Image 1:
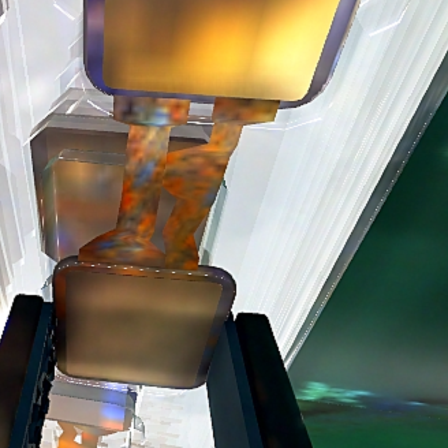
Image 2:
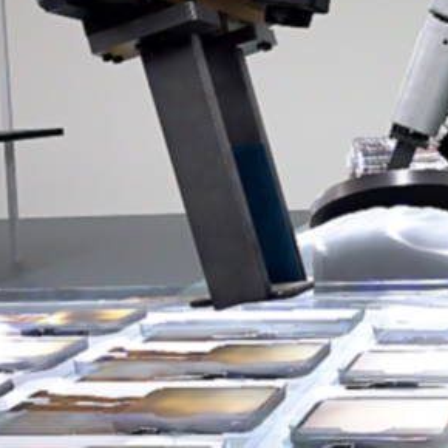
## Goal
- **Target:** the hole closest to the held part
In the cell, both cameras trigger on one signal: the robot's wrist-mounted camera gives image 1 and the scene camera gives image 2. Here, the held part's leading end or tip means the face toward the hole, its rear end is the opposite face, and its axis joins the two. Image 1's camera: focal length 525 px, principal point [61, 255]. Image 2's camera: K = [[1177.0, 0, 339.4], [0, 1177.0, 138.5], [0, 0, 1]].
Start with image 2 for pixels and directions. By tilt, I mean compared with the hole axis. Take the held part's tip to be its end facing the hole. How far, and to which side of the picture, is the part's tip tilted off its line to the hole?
4° to the right
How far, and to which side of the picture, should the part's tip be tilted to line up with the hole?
4° to the left
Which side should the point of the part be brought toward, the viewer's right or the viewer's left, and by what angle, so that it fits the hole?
The viewer's left, 4°
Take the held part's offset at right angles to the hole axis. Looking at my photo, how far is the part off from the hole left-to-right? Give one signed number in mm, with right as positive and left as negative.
+1 mm
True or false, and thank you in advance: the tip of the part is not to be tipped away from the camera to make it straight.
False
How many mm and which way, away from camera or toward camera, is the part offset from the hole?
4 mm away from the camera.
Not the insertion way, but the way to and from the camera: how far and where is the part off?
4 mm too far from the camera
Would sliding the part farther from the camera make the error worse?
Yes
